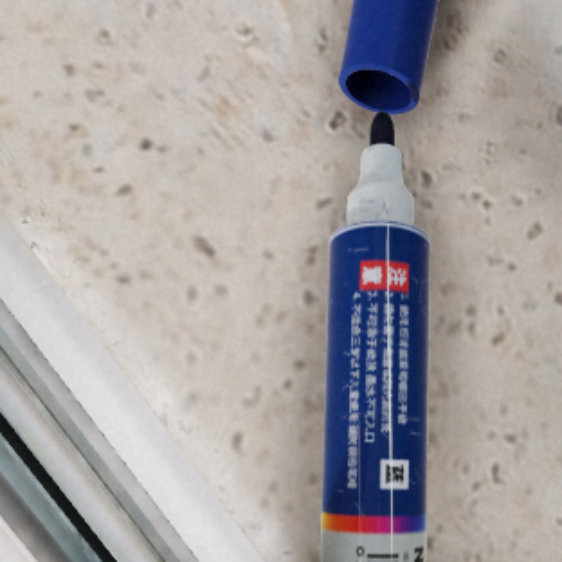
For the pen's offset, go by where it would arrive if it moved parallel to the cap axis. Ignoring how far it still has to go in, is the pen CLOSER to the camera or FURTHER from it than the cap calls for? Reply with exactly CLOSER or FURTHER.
CLOSER

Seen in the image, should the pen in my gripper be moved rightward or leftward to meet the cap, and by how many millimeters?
Leftward, 1.4 mm

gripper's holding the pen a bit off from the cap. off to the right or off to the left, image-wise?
to the right

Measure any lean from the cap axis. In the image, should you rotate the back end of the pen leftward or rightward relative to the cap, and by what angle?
Leftward, 9°

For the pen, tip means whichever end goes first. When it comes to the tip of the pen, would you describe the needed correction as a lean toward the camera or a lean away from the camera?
Toward

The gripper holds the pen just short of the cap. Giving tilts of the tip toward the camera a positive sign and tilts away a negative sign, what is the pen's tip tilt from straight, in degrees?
-10°

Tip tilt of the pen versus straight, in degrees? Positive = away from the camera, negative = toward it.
+10°
